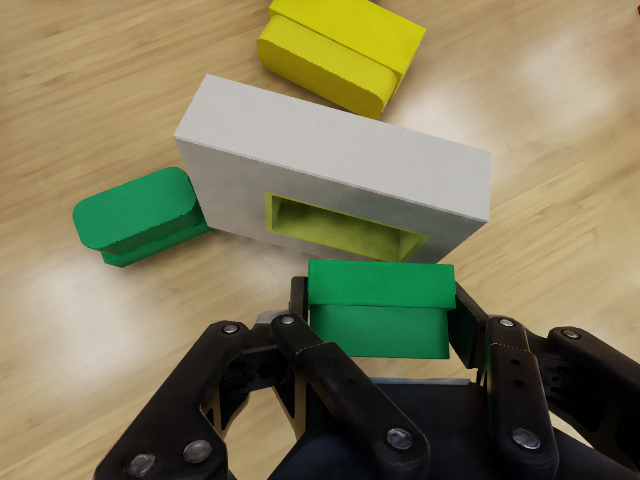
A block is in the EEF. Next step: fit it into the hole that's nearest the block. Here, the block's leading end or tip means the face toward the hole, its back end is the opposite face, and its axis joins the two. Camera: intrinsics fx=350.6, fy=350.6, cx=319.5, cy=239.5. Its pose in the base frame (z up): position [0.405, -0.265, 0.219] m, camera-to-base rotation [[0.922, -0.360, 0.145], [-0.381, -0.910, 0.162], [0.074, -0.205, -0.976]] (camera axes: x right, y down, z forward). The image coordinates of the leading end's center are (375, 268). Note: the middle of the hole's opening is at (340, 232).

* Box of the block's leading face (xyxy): [308, 258, 454, 277]
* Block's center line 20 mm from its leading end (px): (375, 312)
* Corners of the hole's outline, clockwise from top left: (271, 194), (423, 235), (396, 264), (271, 230)
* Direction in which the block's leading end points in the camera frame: [0.03, -0.96, 0.28]
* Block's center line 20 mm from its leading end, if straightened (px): (367, 309)
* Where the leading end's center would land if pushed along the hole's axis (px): (379, 247)
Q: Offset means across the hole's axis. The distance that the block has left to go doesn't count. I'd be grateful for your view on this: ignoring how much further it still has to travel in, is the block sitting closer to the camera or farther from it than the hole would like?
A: farther
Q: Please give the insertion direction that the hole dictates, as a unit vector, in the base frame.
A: [0.59, 0.78, -0.22]
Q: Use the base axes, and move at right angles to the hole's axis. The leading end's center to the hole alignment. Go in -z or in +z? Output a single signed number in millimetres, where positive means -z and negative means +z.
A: -3.9
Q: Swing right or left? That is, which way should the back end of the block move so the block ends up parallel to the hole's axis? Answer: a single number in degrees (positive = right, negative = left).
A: -11
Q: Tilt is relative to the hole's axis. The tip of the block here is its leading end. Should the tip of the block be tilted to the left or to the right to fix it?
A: The tip should be tilted to the right.
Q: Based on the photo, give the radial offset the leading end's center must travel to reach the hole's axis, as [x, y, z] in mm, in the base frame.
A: [-15.5, 12.8, 3.9]
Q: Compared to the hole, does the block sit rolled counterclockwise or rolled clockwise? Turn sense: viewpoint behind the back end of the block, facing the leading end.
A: Counterclockwise
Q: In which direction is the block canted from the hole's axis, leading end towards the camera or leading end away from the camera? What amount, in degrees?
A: 10 deg towards
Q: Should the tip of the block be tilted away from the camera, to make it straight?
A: Yes
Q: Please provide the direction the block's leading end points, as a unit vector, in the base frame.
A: [0.41, 0.91, -0.07]
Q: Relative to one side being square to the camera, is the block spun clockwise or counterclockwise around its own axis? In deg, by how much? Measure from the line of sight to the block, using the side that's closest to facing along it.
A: 11 deg clockwise
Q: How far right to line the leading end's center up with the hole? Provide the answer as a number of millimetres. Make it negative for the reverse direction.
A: -19.3
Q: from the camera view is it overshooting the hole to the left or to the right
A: to the right
